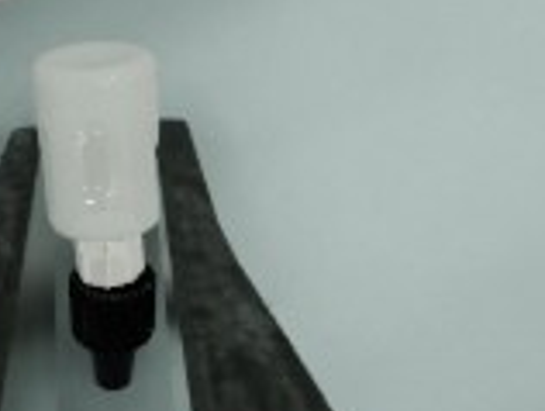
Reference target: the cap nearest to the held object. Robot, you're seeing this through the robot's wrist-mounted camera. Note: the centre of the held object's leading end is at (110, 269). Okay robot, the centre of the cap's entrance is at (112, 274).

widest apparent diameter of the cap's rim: 74 px
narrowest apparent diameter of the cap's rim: 37 px
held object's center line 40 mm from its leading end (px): (92, 60)
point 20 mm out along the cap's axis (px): (112, 173)
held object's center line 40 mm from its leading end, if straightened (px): (109, 56)
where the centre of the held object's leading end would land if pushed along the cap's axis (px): (110, 274)
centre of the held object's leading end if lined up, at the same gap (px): (112, 269)

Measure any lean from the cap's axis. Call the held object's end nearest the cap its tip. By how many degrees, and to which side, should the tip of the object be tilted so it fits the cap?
4° to the left
